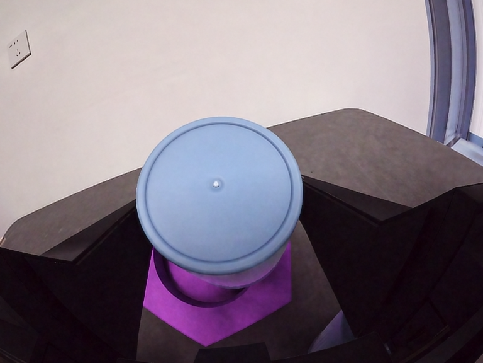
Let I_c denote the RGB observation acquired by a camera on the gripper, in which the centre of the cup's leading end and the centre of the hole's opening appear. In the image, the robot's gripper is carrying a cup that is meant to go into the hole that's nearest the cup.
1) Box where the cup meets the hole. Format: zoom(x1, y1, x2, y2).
zoom(110, 80, 370, 340)
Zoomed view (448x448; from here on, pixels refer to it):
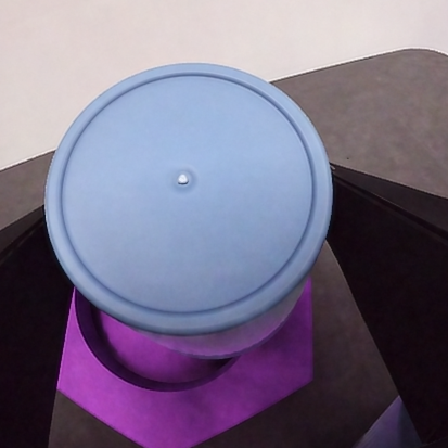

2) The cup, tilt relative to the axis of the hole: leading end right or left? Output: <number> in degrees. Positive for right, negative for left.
1.1

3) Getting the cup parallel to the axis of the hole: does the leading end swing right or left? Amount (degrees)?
1.1° left

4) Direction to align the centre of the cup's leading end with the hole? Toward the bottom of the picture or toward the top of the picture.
Down

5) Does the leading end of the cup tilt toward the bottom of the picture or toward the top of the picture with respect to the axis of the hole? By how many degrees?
2.7° down

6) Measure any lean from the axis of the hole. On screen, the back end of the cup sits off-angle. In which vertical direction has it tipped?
Up
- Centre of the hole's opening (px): [163, 299]
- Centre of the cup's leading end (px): [211, 267]
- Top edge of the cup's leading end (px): [212, 182]
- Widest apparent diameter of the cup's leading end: 179 px
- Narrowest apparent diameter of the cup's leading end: 175 px
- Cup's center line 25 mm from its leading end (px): [207, 258]
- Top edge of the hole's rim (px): [166, 207]
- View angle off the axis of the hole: 9.2°
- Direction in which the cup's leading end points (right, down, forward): [0.01, 0.39, 0.92]

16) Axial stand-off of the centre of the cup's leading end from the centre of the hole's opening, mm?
Can't tell exactly when looking along the axis: about 0 to 15 mm. A side view would settle it.
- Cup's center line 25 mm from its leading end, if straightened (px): [209, 261]
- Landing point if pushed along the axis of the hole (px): [211, 268]
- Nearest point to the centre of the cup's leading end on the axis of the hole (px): [162, 299]
